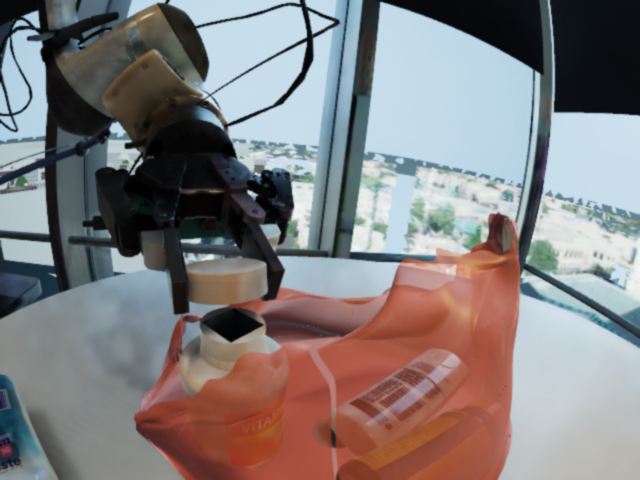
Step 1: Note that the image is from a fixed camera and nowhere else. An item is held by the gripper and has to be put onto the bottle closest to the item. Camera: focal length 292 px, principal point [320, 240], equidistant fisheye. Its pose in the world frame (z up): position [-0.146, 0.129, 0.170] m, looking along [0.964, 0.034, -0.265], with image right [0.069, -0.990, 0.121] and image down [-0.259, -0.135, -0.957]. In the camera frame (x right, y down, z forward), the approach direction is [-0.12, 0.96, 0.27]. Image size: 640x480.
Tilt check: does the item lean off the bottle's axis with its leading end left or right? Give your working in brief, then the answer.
Leading end at [225, 292]
10 mm back along its center line: [223, 270]
If it were straight, that would be at [225, 272]
The difference has a component of 1.8 px left
At about 2.19 px/mm, that's 1.8 / 2.19 = 0.8 mm
Its upper end leans asin(0.8 / 10) = 5° that way, so its leading end points right
Answer: right
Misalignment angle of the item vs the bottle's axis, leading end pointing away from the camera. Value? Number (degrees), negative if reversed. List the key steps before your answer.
Leading end at [225, 292]
10 mm back along its center line: [223, 270]
If it were straight, that would be at [225, 272]
The difference has a component of 1.8 px farther from the camera
At about 0.87 px/mm, that's 1.8 / 0.87 = 2.1 mm
Its upper end leans asin(2.1 / 10) = 12° that way, so its leading end points closer to the camera
Answer: -12
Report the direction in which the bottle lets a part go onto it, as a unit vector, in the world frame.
[0.00, 0.00, -1.00]
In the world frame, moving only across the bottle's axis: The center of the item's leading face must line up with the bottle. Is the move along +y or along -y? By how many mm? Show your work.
Move right ≈ 3.1 mm, along [0.35, -0.94, 0.00]
Move farther from the camera ≈ -6.3 mm, along [0.94, 0.35, 0.00]
y: 3.1 × -0.94 + -6.3 × 0.35 = -5.1 mm
Answer: -y, 5.1 mm
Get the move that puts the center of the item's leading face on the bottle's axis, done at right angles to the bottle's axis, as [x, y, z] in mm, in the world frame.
[-4.8, -5.1, 0.0]
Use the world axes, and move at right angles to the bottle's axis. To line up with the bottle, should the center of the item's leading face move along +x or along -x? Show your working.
Move right ≈ 3.1 mm, along [0.35, -0.94, 0.00]
Move farther from the camera ≈ -6.3 mm, along [0.94, 0.35, 0.00]
x: 3.1 × 0.35 + -6.3 × 0.94 = -4.8 mm
Answer: -x
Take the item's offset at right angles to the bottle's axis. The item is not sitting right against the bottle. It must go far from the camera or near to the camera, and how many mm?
Near to the camera, by 6.3 mm.
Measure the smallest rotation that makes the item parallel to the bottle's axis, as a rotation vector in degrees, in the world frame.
[9, -9, 0]
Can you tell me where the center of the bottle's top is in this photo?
[232, 323]
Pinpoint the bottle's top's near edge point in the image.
[233, 343]
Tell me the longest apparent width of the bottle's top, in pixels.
66 px
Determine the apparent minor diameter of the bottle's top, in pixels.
36 px
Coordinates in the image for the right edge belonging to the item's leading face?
[267, 289]
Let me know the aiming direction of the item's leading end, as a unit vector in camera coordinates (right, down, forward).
[0.02, 1.00, 0.10]
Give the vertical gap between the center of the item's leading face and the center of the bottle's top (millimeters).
13.3 mm
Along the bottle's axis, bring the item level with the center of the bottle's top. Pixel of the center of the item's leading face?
[225, 316]
